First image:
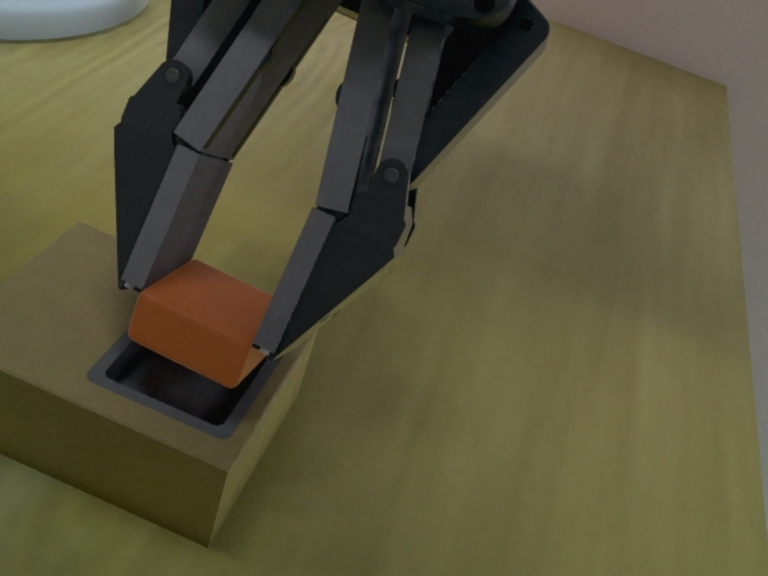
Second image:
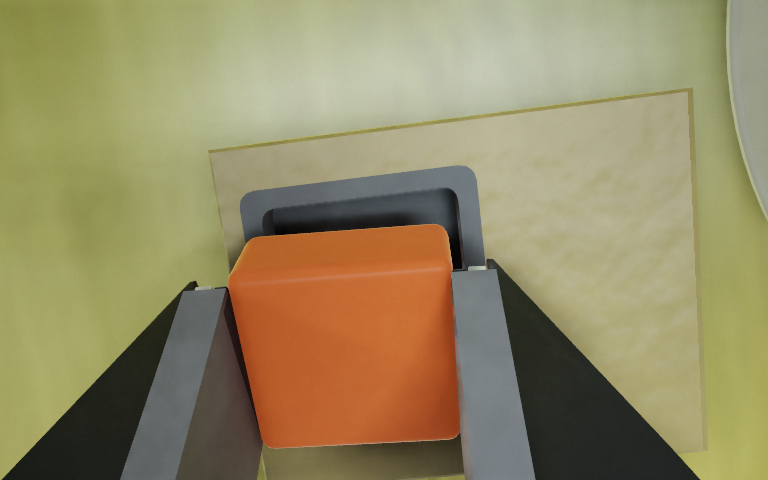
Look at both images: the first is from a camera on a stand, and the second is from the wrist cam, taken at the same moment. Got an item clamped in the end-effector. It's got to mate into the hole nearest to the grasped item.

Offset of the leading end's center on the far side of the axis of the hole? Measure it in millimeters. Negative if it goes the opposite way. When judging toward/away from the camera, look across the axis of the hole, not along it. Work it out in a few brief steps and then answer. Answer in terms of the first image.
The first image: leading end at [204, 343], hole at [191, 362]
The second image: leading end at [356, 313], hole at [370, 293]
Let g be the gap along the axis, d the offset away from the first image's camera, and s the offset to the right in the first image
s ≈ 2.3 mm
In the first image it looks 5.5 mm out along the axis: 0.72 g + 0.7 d = 5.5
In the second image it looks -1.6 mm across the axis (right is positive): 0.61 d - 0.79 s = -1.6
Solving: g = 7.3 mm, d = 0.4 mm
Answer: 0.4
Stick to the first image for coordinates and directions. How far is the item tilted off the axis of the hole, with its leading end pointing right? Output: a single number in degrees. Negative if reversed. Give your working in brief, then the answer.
Leading end at [204, 343]
10 mm back along its center line: [215, 311]
If it were straight, that would be at [210, 315]
The difference has a component of 4.1 px right
At about 3.93 px/mm, that's 4.1 / 3.93 = 1.0 mm
Its rear end leans asin(1.0 / 10) = 6° that way, so its leading end points left
Answer: -6
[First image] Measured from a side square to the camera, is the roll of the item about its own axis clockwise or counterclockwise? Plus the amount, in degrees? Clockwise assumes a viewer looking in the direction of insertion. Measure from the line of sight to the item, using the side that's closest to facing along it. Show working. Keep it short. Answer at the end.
Across its leading end, its midline runs from [153, 318] to [255, 368]
Square to the camera, that would run from [147, 325] to [259, 361]
So it's rolled about 17° clockwise
Answer: 17° clockwise
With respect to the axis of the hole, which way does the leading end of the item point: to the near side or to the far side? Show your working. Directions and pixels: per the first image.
If it were straight, the item would be seen about 47° from end-on
It's seen about 60° from end-on
Its rear end leans 60 - 47 = 13° to the far side, so its leading end points to the near side
Answer: Near side
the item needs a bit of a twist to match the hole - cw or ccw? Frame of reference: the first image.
ccw
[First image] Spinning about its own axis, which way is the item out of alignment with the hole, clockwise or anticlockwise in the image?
It's out clockwise.
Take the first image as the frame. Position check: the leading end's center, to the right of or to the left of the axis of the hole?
Right
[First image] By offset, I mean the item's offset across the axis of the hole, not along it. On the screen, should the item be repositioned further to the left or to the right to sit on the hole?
It should be repositioned further to the left.
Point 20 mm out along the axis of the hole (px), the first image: [202, 306]
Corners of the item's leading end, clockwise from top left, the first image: [123, 339], [179, 299], [276, 347], [232, 393]
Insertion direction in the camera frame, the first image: [-0.27, 0.76, 0.59]
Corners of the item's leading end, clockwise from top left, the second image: [246, 234], [445, 219], [455, 384], [278, 394]
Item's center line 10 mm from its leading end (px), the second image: [351, 348]
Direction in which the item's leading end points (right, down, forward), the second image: [0.03, -0.42, 0.91]
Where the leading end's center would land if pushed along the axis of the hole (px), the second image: [359, 300]
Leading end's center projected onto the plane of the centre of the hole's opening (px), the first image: [199, 363]
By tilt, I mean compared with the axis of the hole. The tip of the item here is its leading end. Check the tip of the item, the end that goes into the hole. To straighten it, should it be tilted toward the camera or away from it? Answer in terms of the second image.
Away from it
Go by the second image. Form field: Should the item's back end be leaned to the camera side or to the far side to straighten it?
The back end should be leaned 14° to the camera side.
